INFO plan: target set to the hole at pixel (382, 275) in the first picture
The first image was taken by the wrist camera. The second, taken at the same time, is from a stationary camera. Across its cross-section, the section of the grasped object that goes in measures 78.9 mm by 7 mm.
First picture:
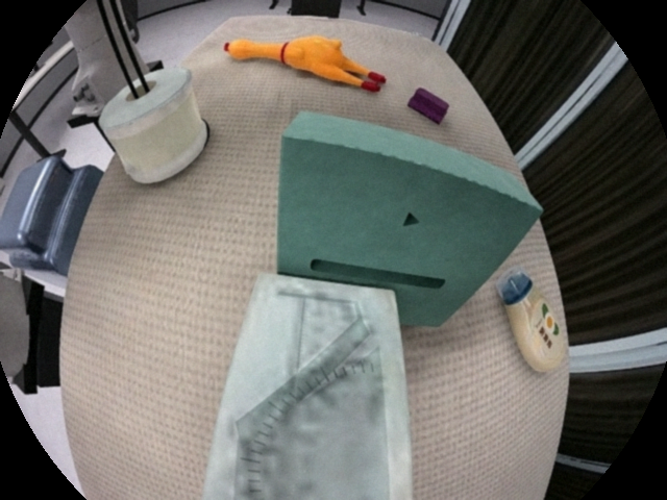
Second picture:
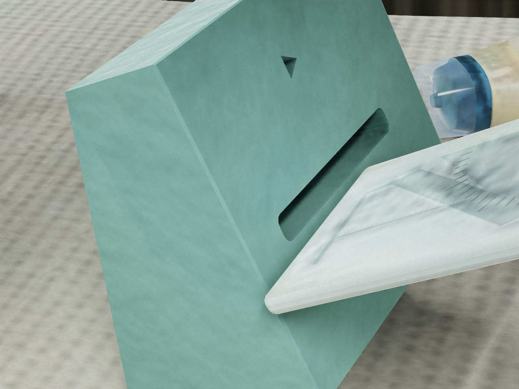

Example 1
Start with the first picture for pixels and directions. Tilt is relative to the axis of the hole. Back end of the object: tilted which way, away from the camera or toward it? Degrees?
Toward the camera, 6°
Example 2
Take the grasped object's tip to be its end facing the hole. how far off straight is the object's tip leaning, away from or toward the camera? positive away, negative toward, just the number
+6°
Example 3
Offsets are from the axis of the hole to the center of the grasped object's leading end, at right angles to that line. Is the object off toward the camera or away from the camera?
away from the camera
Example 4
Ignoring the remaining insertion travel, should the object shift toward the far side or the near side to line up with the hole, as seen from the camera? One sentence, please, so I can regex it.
It should shift toward the near side.
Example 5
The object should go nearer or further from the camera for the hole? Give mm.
Nearer, 2 mm.
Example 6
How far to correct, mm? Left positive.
-31 mm
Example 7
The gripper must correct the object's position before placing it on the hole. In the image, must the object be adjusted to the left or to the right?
To the right
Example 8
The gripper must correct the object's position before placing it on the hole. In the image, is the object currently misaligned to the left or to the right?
To the left
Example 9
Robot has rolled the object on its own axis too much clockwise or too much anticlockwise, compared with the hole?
anticlockwise
